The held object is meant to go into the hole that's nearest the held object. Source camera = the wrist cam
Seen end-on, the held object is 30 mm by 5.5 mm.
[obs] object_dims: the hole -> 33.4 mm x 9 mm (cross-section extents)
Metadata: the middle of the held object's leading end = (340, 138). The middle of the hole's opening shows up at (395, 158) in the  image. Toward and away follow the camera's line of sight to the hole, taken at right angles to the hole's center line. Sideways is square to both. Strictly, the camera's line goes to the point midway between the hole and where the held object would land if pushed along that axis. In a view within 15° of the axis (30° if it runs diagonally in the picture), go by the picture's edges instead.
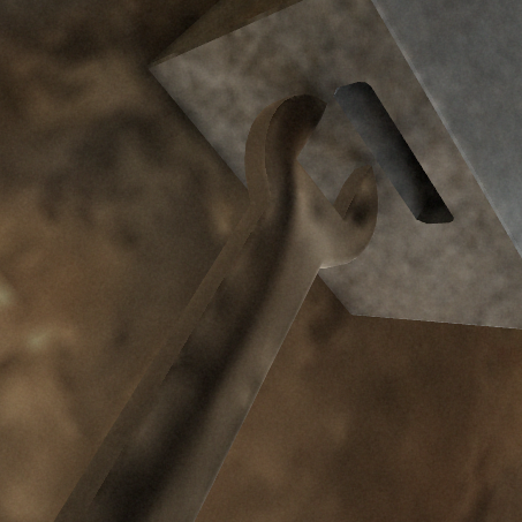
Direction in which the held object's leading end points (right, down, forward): [0.30, -0.67, 0.68]
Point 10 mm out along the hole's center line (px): (370, 196)
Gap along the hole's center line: 0.001 m
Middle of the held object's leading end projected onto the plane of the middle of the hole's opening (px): (343, 134)
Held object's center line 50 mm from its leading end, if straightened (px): (170, 364)

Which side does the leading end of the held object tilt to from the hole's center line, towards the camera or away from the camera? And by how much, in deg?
Away, 11°

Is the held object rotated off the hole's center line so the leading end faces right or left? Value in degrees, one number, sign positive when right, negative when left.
-7

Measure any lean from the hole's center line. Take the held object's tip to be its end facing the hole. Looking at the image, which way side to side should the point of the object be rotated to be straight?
Right

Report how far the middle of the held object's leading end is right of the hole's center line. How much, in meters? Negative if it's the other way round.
-0.010

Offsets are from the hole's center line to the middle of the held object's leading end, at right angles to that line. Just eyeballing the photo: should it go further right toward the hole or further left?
It should go further right.
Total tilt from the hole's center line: 13°
